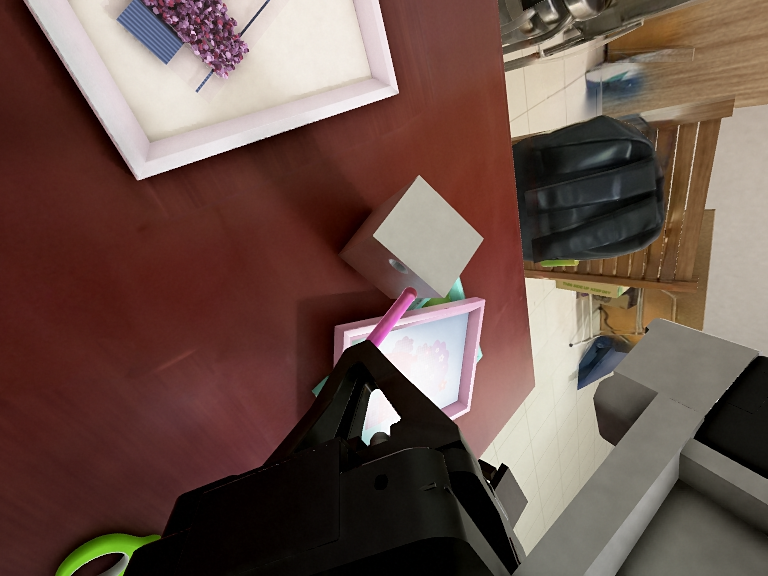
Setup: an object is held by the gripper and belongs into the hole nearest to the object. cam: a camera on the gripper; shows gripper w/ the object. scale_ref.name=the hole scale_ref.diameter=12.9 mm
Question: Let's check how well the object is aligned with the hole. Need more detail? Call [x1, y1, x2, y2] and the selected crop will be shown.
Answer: [380, 220, 510, 350]
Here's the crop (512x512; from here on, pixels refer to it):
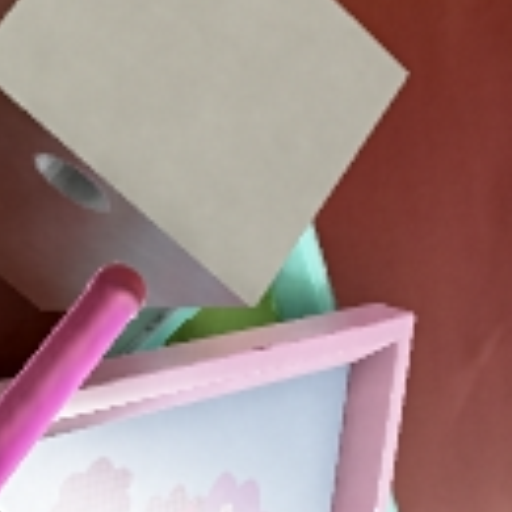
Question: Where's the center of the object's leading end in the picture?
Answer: [127, 279]
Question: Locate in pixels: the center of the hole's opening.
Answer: [71, 182]
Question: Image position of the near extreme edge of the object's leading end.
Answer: [137, 267]
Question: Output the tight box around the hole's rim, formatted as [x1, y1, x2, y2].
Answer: [36, 154, 106, 209]
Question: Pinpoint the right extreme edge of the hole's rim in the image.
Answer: [106, 207]
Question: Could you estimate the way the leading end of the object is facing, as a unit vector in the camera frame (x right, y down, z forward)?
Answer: [0.55, -0.65, 0.52]
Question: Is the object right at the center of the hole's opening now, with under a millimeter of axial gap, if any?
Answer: No
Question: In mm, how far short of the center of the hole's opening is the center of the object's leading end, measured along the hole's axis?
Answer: 12.8 mm
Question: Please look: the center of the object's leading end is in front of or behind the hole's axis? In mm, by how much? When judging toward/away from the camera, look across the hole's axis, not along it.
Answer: In front, 17.6 mm
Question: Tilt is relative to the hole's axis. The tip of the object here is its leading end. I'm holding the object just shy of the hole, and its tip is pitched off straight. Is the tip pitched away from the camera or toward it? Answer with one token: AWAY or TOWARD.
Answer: AWAY
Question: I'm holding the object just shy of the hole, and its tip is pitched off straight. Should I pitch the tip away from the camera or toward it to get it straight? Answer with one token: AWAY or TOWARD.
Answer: TOWARD
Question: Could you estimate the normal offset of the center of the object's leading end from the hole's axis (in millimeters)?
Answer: 23.0 mm
